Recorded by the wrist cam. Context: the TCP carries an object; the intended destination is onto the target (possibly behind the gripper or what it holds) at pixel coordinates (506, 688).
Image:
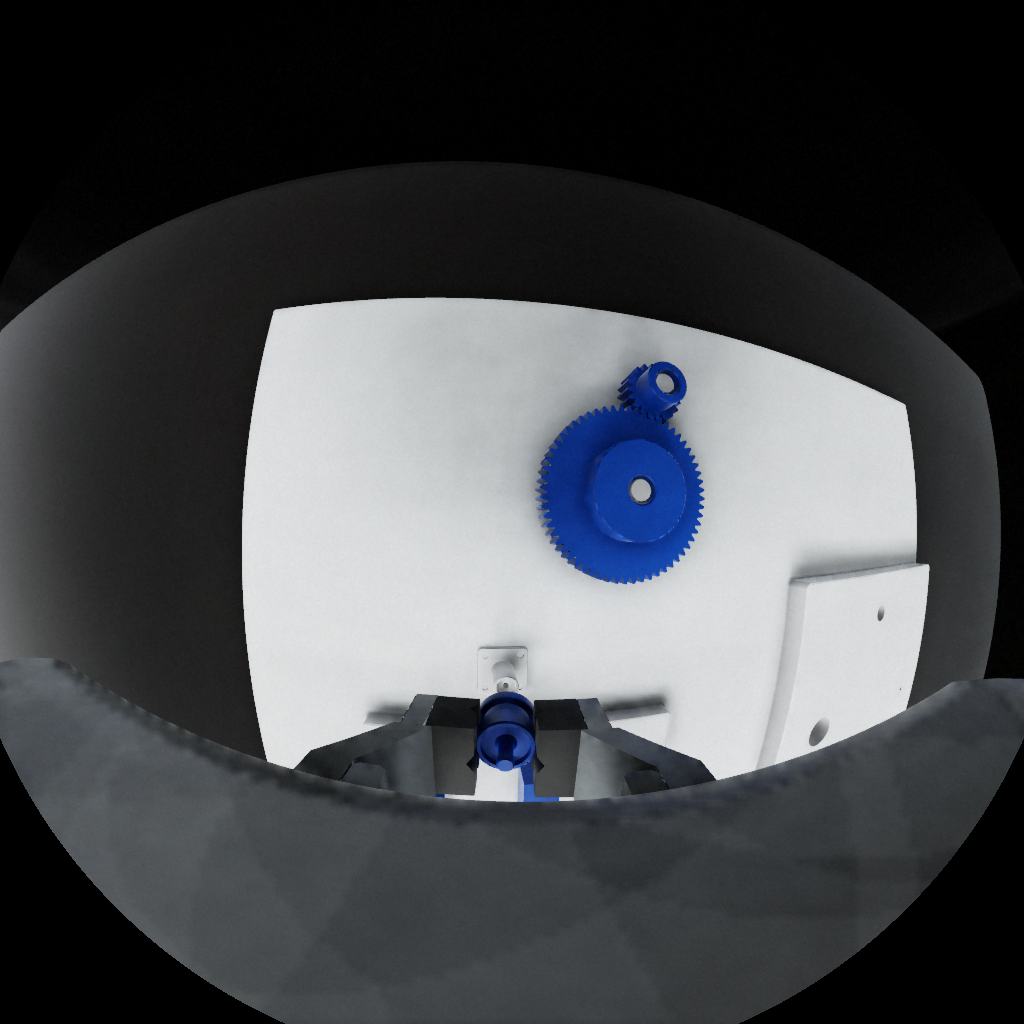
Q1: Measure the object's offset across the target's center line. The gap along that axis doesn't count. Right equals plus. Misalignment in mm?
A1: -1 mm
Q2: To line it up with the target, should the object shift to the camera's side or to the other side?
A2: the other side
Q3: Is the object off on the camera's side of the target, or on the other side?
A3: the camera's side
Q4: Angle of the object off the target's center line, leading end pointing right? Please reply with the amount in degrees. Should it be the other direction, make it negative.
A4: 6
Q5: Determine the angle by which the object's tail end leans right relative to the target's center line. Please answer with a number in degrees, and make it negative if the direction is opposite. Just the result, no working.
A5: -6
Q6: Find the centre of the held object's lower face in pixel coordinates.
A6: (506, 715)
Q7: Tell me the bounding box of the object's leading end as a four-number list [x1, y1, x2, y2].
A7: [477, 690, 535, 739]
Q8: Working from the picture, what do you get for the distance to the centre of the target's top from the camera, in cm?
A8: 12.6 cm
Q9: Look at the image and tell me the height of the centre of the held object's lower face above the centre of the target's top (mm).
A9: 26 mm
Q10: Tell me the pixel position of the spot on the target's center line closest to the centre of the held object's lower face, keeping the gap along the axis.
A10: (515, 727)
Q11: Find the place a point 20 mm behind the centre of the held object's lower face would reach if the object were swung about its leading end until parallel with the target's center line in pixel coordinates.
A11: (515, 758)
